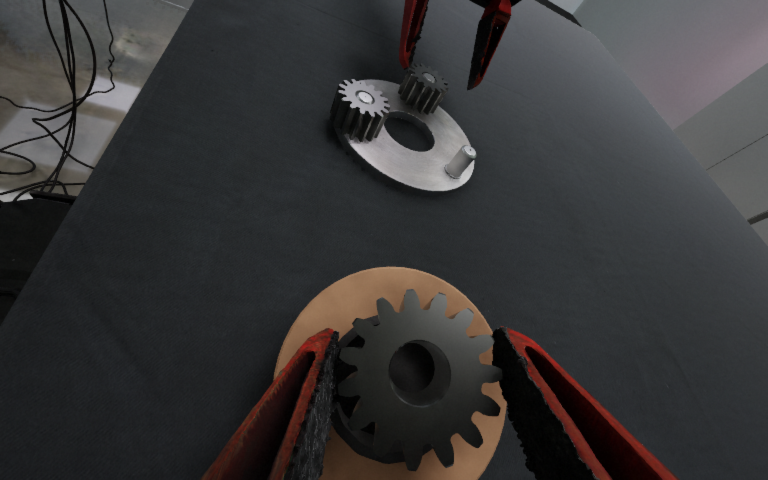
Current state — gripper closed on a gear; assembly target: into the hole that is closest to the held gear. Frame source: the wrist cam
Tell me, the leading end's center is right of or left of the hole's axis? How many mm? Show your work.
Leading end at (411, 366), hole at (394, 383)
Gap along the axis ≈ 11.8 mm
Pushed straight in, it lands at (404, 362)
Its miss has a component of 10.0 px right
Scale that way ≈ 2.75 px/mm
Offset = 10.0 / 2.75 = 3.6 mm
Answer: right, 3.6 mm
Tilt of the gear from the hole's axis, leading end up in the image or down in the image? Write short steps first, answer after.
Leading end at (411, 366)
20 mm back along its center line: (417, 371)
If it were straight, that would be at (426, 376)
The difference has a component of 5.2 px up in the image
At about 4.04 px/mm, that's 5.2 / 4.04 = 1.3 mm
Its tail end leans asin(1.3 / 20) = 4° that way, so its leading end points down in the image
Answer: down
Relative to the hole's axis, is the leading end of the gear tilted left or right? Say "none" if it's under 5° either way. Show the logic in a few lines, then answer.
Leading end at (411, 366)
20 mm back along its center line: (417, 371)
If it were straight, that would be at (426, 376)
The difference has a component of 8.6 px left
At about 3.67 px/mm, that's 8.6 / 3.67 = 2.3 mm
Its tail end leans asin(2.3 / 20) = 7° that way, so its leading end points right
Answer: right
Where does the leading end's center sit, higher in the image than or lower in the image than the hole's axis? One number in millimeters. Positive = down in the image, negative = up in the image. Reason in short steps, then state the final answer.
Leading end at (411, 366), hole at (394, 383)
Gap along the axis ≈ 11.8 mm
Pushed straight in, it lands at (404, 362)
Its miss has a component of 20.4 px up in the image
Scale that way ≈ 3.0 px/mm
Offset = 20.4 / 3.0 = 6.8 mm
Answer: -6.8
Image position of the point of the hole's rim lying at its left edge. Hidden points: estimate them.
(333, 384)
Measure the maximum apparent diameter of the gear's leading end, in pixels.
140 px
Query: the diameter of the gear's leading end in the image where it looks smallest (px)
128 px
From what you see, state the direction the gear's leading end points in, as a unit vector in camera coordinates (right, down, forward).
[0.00, 0.32, 0.95]
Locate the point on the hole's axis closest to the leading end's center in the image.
(400, 389)
